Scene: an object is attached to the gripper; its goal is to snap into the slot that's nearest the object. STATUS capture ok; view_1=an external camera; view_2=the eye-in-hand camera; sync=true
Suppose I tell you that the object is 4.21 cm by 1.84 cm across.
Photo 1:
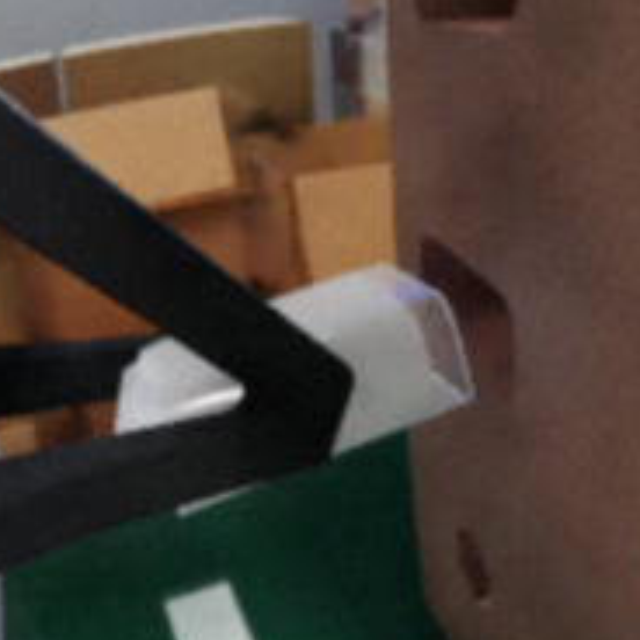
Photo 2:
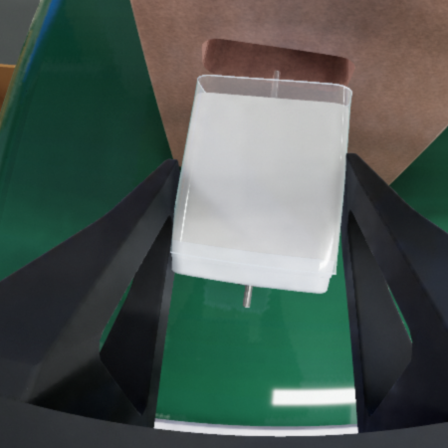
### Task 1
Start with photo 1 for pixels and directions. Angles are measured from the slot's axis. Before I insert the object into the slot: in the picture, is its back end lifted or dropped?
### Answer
Dropped
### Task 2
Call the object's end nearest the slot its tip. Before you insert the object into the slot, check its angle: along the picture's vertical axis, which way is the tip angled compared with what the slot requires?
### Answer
Up
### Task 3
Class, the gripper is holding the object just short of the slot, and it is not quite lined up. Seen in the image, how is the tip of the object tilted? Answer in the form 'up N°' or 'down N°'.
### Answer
up 8°
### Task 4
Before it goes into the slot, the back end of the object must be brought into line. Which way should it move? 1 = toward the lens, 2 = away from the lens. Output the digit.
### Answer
1
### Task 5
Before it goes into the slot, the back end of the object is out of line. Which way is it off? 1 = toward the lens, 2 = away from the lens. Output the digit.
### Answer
2
